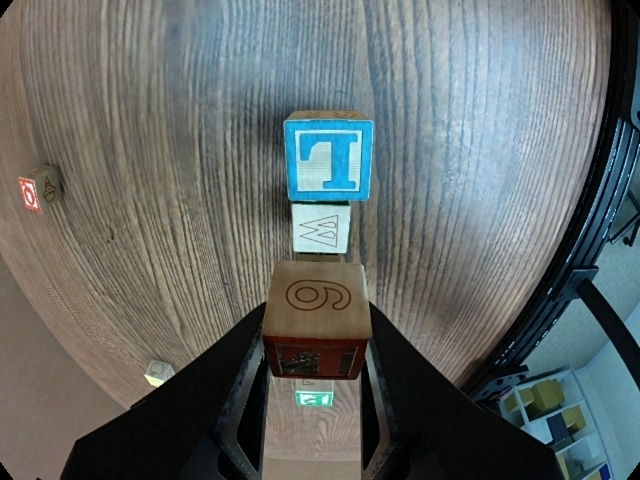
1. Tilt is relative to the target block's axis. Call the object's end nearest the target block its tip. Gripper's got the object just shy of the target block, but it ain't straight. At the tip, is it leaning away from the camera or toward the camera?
Toward
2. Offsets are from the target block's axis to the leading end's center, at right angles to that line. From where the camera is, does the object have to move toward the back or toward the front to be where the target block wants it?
back
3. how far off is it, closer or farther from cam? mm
closer, 3.7 mm
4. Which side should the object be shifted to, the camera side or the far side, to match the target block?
The far side, 3.7 mm.
